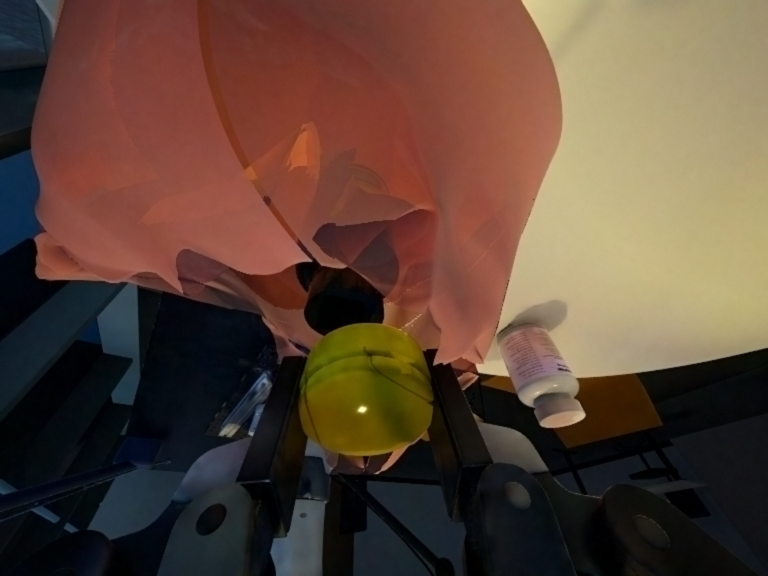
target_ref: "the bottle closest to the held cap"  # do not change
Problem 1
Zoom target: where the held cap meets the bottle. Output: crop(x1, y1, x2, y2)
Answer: crop(250, 240, 520, 510)
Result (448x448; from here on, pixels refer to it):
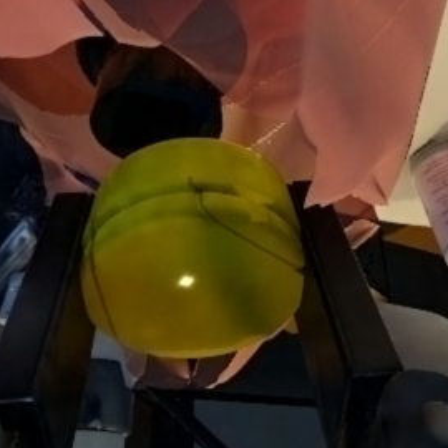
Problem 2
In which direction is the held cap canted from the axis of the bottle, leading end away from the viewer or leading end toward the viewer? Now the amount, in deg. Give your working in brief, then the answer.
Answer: Leading end at [193, 217]
10 mm back along its center line: [194, 259]
If it were straight, that would be at [194, 267]
The difference has a component of 6.1 px toward the viewer
At about 2.43 px/mm, that's 6.1 / 2.43 = 2.5 mm
Its tail end leans asin(2.5 / 10) = 14° that way, so its leading end points away from the viewer
=> away, 14°
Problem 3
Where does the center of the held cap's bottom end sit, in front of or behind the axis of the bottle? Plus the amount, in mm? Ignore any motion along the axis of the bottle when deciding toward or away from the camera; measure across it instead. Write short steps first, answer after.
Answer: Leading end at [193, 217], bottle at [157, 127]
Gap along the axis ≈ 26.5 mm
Pushed straight on, it lands at [193, 118]
Its miss has a component of 10.0 px toward the viewer
Scale that way ≈ 2.68 px/mm
Offset = 10.0 / 2.68 = 3.7 mm
=> in front, 3.7 mm
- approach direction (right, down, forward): [-0.05, -0.69, 0.72]
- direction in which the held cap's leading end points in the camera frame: [-0.06, -0.49, 0.87]
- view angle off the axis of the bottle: 50°
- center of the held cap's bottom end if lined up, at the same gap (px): [149, 226]
